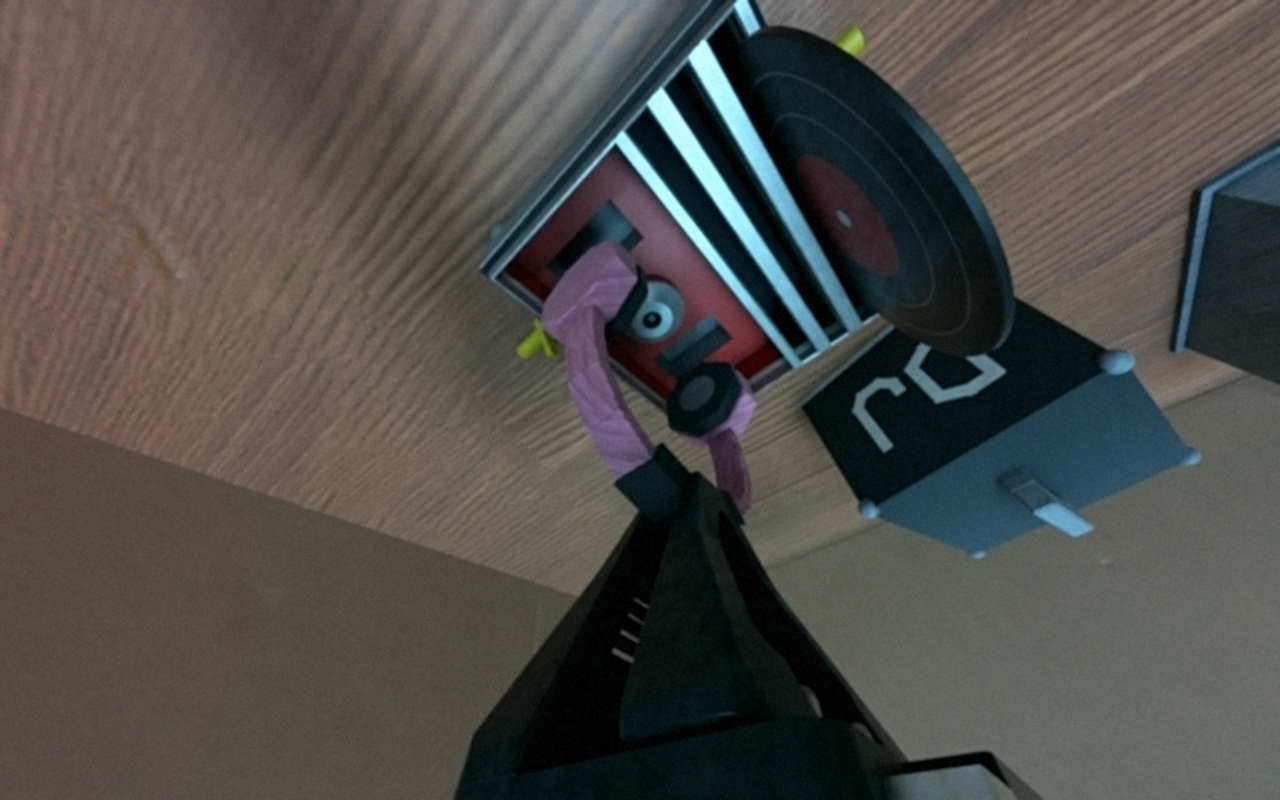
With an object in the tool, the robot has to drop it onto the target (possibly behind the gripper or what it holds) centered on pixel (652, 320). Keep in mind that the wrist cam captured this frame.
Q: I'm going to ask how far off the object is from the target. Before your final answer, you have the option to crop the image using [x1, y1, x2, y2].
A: [550, 180, 800, 430]
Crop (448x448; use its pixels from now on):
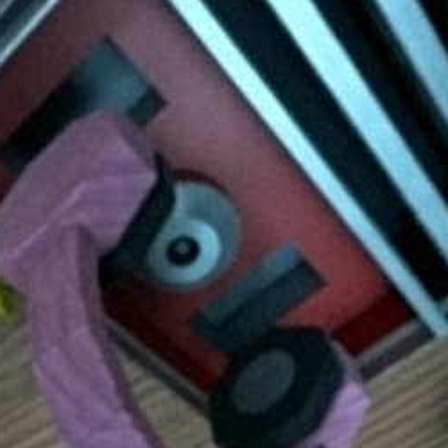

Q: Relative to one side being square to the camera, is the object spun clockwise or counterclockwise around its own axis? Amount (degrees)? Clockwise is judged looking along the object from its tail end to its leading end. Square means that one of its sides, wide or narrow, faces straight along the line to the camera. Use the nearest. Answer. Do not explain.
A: counterclockwise, 31.3°

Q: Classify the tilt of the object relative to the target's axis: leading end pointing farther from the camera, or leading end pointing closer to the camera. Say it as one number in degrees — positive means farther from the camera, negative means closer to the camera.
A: 0.8

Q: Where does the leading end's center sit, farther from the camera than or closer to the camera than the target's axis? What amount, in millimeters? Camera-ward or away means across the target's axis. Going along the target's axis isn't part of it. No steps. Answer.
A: farther, 2.8 mm

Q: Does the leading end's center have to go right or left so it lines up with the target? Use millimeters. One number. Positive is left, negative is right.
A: -0.9

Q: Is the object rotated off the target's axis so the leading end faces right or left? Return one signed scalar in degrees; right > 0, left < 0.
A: 1.9

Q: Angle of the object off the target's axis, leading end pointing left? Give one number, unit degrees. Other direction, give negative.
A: -1.9

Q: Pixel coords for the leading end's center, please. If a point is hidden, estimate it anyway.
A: (186, 275)

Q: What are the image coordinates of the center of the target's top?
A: (183, 251)

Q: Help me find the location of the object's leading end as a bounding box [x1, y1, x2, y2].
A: [21, 114, 315, 390]

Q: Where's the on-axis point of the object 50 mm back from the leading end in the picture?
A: (206, 386)

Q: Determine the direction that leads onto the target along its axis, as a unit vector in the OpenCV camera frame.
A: [-0.11, -0.67, 0.73]

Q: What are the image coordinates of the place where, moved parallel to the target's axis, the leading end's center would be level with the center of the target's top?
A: (182, 260)
